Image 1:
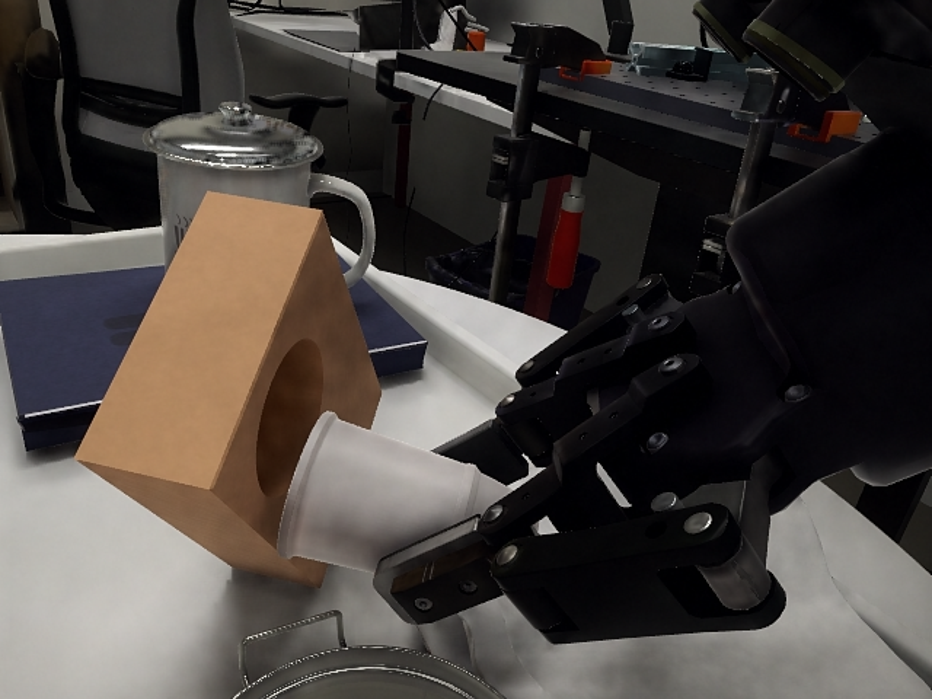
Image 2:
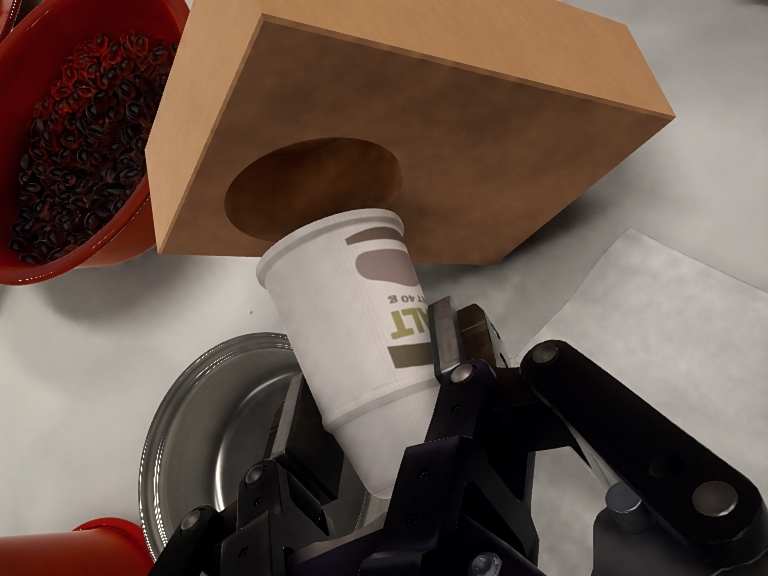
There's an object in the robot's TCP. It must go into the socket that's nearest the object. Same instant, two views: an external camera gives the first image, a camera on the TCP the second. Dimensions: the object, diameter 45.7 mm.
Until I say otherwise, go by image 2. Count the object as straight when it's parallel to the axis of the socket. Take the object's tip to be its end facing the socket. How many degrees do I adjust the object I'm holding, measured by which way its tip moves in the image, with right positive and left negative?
7°
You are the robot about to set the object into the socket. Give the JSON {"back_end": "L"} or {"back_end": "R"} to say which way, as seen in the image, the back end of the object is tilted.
{"back_end": "R"}
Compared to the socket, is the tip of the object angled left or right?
Left.
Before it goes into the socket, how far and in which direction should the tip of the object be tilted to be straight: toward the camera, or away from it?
6° away from the camera
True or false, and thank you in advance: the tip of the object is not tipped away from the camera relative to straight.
True
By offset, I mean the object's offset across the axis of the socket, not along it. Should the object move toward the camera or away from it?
toward
